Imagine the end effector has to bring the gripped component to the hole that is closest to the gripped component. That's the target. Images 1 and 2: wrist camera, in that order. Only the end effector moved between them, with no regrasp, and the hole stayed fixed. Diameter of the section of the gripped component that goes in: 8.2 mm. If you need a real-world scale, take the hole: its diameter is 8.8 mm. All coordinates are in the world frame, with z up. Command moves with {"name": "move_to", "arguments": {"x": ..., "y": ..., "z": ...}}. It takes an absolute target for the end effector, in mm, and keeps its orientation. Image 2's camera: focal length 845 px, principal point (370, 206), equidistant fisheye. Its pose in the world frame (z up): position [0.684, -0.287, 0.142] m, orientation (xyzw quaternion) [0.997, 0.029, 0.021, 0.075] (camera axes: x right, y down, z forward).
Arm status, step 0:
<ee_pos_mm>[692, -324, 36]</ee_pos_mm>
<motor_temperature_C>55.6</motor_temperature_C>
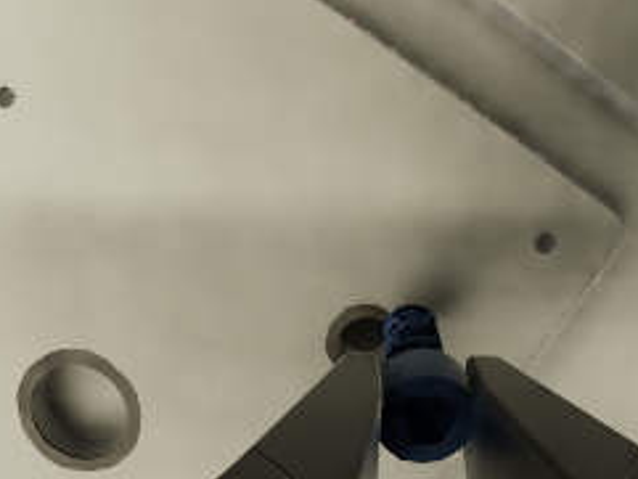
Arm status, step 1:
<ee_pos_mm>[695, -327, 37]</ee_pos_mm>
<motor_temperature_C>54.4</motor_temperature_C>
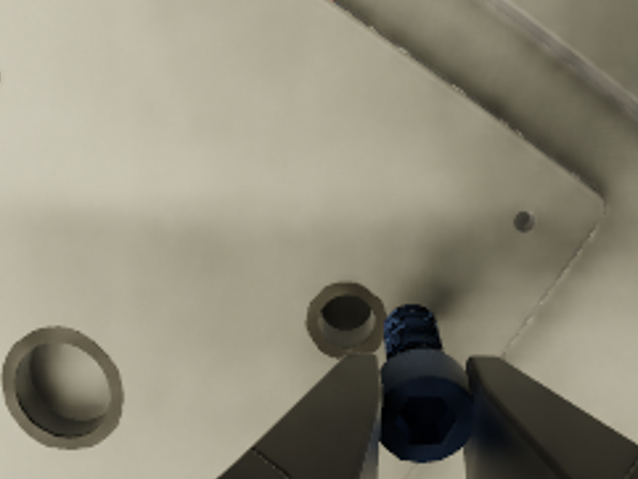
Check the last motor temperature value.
54.4 C
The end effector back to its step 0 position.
{"name": "move_to", "arguments": {"x": 692, "y": -324, "z": 36}}
